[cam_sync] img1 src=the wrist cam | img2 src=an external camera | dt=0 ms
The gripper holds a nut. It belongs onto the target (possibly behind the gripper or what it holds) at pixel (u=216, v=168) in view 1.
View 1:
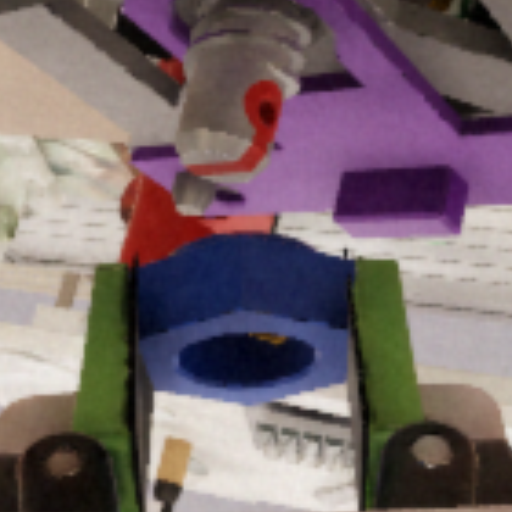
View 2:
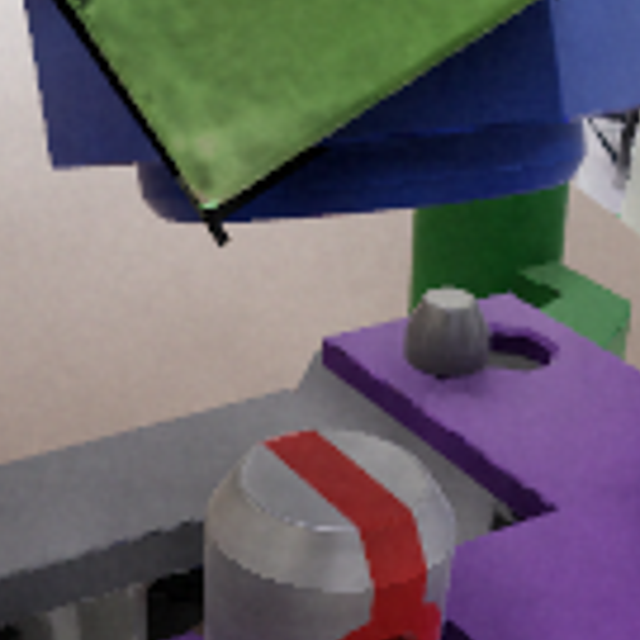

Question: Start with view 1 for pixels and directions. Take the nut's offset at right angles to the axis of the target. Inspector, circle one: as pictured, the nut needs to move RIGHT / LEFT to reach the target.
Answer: Left

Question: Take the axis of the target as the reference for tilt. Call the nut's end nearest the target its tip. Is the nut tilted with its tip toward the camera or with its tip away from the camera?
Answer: It's tilted 10° with its tip away from the camera.

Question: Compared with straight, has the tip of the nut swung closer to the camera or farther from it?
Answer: farther

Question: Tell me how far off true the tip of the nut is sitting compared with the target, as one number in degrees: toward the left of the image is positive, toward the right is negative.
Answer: 14°

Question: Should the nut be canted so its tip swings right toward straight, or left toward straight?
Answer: Right
